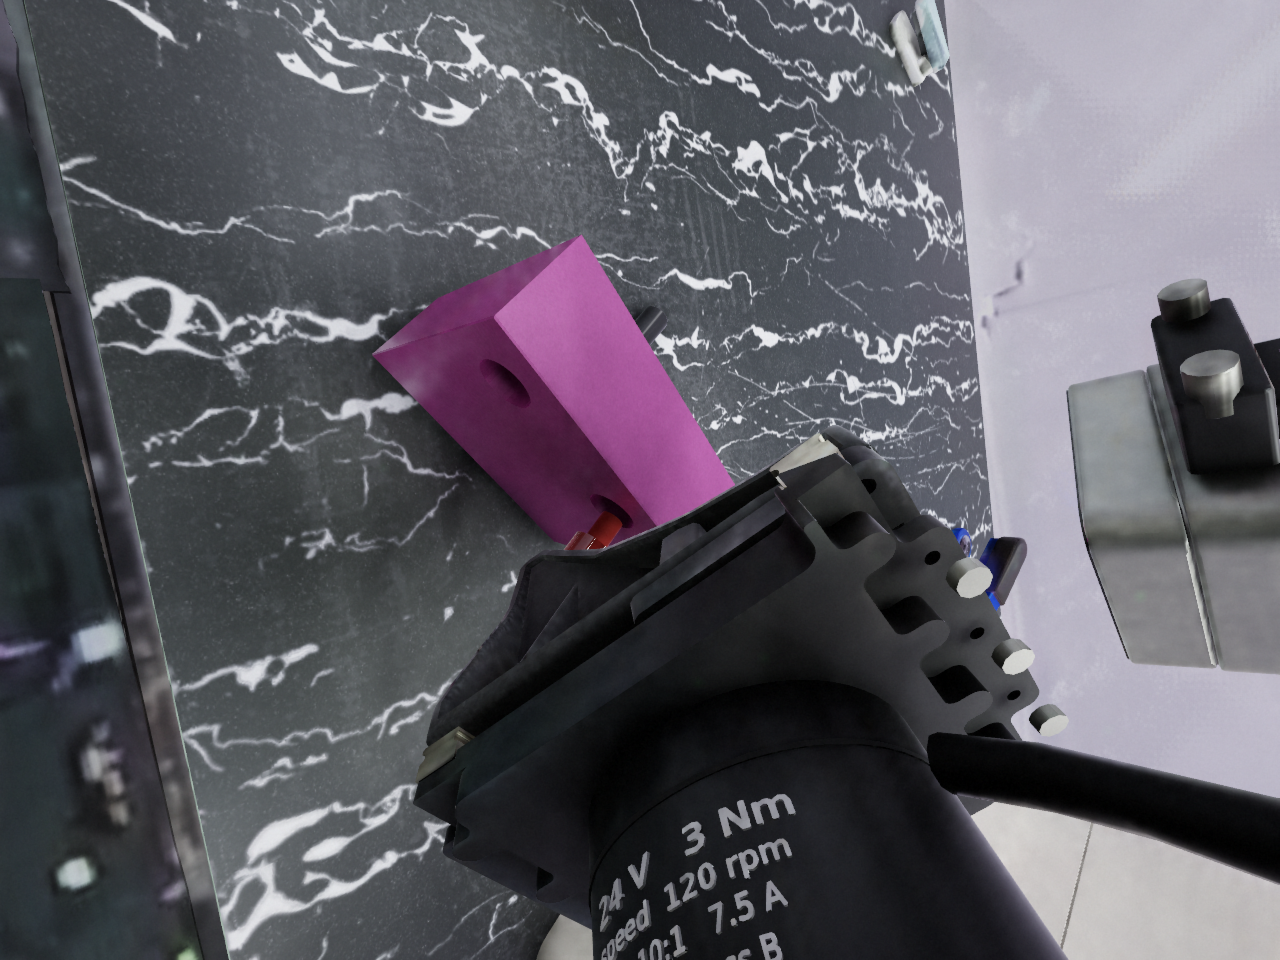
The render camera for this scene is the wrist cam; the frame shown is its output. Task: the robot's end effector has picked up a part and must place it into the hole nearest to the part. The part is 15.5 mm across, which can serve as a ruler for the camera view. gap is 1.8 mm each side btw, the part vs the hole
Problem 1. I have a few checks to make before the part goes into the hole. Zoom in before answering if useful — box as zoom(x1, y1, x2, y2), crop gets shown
zoom(570, 460, 670, 560)
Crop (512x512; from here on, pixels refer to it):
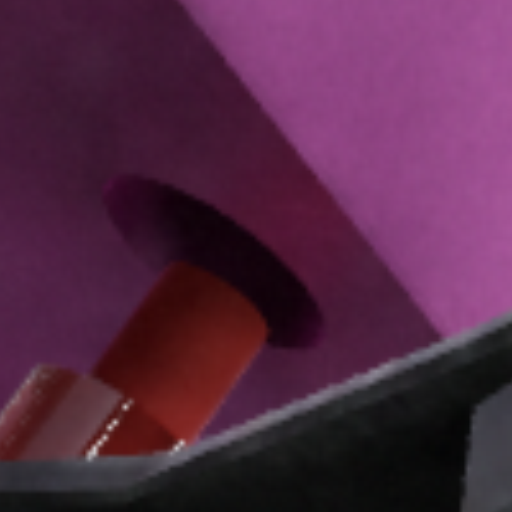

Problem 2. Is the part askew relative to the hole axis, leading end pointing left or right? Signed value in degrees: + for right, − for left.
-0.4

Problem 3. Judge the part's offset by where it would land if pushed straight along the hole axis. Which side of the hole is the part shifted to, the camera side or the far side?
The far side, 3.4 mm.

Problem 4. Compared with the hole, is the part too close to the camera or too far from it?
Too far
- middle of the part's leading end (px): (216, 302)
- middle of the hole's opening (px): (213, 264)
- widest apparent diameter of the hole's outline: 269 px
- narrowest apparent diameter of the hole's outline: 91 px
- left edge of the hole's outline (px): (104, 184)
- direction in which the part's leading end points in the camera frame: [0.53, -0.73, 0.43]
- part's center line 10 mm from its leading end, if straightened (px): (137, 410)
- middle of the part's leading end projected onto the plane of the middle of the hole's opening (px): (224, 292)
